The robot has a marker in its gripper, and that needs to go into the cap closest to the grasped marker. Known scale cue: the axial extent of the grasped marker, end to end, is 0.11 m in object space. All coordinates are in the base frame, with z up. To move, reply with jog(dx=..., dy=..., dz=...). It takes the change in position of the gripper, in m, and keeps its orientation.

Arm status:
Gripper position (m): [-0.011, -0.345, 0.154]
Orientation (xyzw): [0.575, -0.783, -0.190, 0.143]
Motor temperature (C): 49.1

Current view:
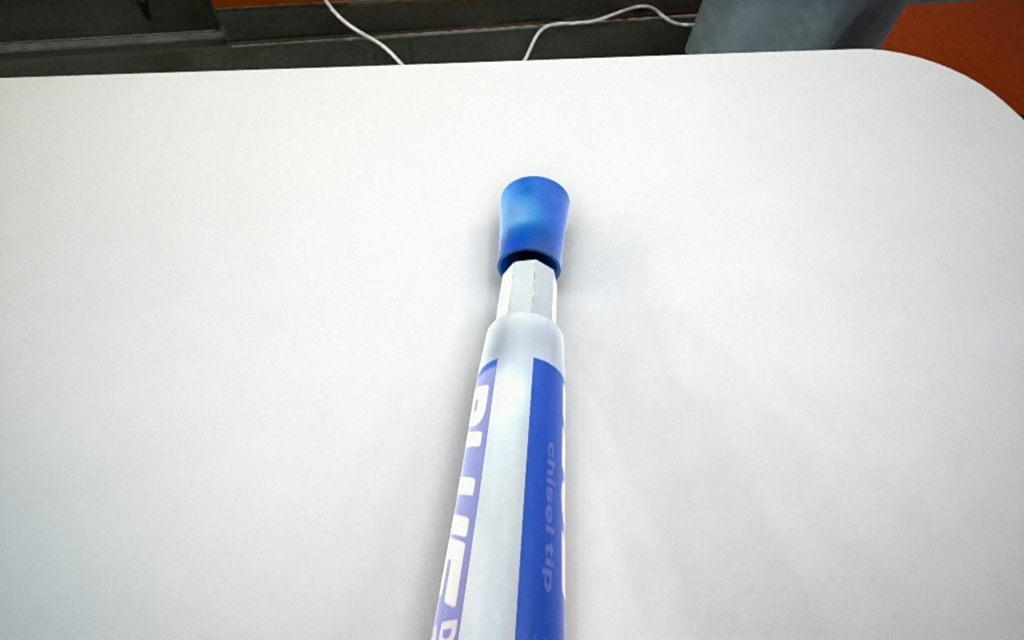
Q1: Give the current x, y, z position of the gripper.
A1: [-0.011, -0.345, 0.154]
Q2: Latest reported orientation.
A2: [0.575, -0.783, -0.190, 0.143]
